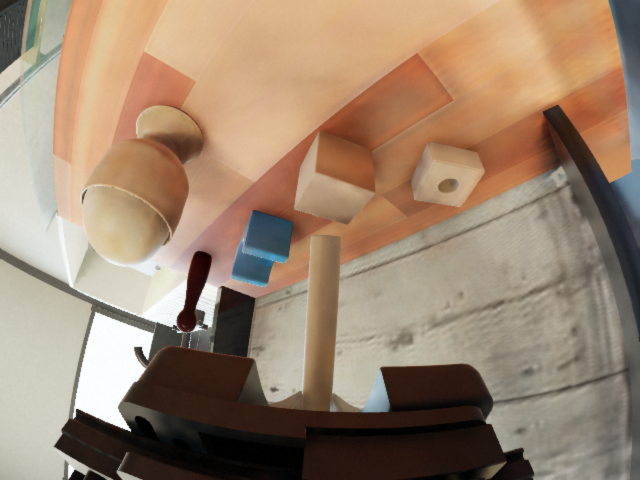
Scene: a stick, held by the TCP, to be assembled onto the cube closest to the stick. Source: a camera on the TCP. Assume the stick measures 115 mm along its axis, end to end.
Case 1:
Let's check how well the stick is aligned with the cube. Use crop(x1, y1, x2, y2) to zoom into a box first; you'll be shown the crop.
crop(150, 150, 420, 420)
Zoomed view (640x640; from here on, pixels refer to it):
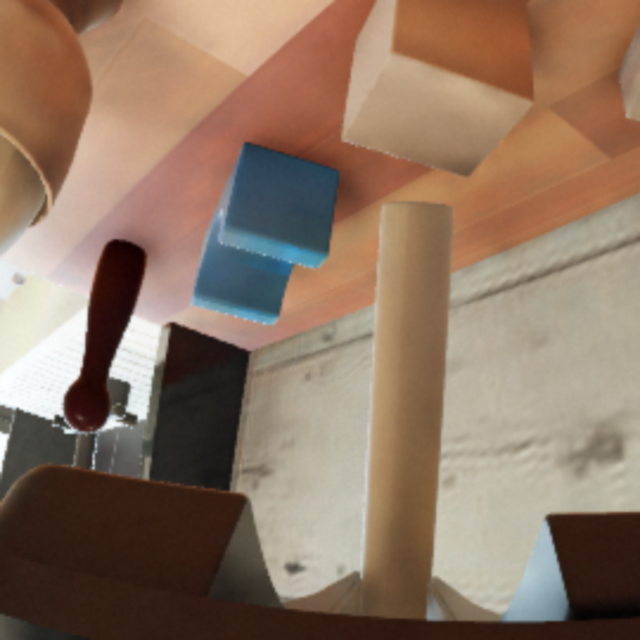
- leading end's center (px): x=417, y=206
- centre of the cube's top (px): x=434, y=122
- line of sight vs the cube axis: 51°
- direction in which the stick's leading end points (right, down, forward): [0.05, -0.99, 0.13]
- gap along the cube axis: 6.7 mm
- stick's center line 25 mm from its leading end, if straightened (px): x=410, y=315
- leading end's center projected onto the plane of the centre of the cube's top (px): x=419, y=180
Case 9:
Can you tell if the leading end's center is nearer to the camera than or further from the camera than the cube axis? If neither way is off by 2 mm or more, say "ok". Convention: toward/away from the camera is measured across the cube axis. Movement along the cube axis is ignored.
further
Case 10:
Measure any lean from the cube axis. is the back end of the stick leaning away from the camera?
yes
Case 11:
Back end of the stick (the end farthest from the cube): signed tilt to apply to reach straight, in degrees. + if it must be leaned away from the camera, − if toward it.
-24°
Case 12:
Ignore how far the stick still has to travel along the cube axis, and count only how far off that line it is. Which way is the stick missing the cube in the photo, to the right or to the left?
It's missing it to the left.
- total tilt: 24°
